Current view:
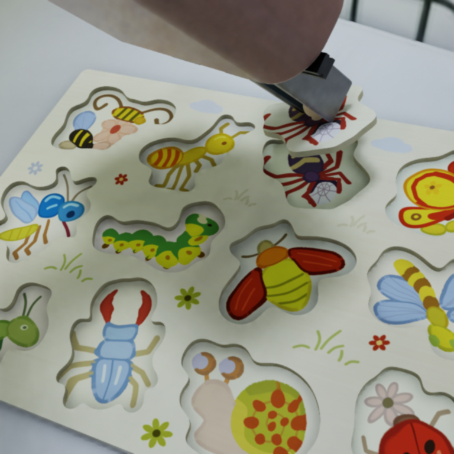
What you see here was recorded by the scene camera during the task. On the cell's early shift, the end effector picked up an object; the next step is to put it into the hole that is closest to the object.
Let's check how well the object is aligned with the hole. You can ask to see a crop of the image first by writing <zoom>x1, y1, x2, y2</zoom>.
<zoom>170, 30, 400, 260</zoom>
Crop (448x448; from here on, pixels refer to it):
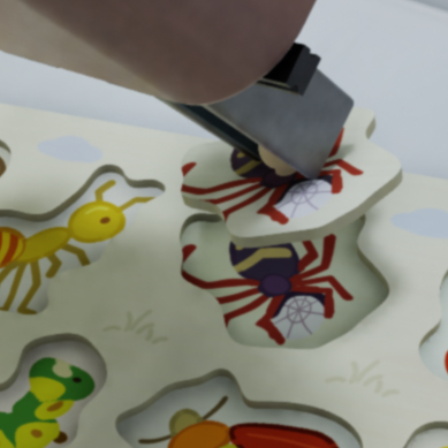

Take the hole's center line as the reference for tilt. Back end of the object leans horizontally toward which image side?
Left

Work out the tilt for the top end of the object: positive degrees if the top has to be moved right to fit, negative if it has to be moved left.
+12°

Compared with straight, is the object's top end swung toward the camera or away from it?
The top end is swung away from the camera.

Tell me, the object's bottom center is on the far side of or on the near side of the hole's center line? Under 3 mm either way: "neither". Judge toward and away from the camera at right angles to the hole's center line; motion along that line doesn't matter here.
far side

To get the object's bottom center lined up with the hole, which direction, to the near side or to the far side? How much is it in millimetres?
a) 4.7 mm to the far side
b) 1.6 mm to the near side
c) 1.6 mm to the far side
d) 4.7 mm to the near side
d
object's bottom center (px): (284, 176)
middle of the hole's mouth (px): (280, 262)
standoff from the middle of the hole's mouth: 29.6 mm
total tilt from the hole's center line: 16°
